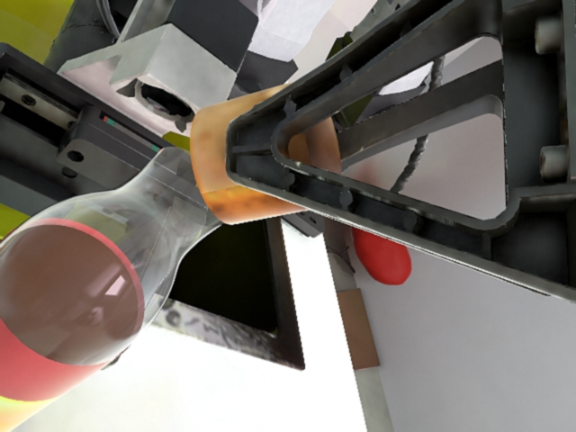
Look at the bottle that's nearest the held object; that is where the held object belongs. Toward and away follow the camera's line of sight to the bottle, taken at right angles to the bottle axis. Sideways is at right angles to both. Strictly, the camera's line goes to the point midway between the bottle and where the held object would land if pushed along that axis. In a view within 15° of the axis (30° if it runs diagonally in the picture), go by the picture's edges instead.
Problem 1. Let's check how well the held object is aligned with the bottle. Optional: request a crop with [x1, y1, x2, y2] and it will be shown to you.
[90, 10, 410, 330]
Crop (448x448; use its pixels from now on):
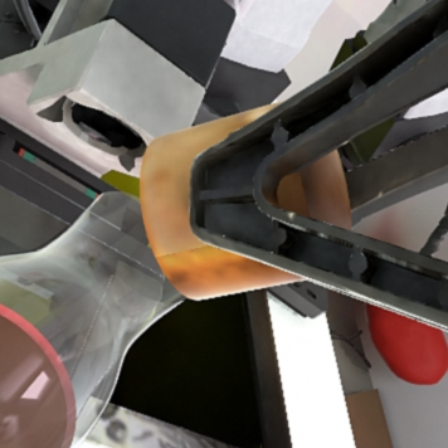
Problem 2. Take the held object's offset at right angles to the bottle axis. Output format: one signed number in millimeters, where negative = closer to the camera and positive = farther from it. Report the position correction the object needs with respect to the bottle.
-2.0
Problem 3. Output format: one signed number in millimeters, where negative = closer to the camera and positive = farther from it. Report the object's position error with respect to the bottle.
2.0
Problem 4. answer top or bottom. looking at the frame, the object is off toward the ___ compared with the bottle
bottom
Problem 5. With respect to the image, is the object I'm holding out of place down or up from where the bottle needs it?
down
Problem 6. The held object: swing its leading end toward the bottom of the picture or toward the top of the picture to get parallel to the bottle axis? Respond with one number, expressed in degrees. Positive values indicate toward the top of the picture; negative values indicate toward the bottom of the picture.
-24
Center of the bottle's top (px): (145, 245)
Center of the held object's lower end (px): (185, 217)
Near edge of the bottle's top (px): (114, 272)
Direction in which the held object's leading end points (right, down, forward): [-0.92, 0.17, 0.35]
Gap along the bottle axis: 9.9 mm
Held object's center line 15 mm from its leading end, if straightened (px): (239, 171)
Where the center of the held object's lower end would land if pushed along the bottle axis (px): (153, 246)
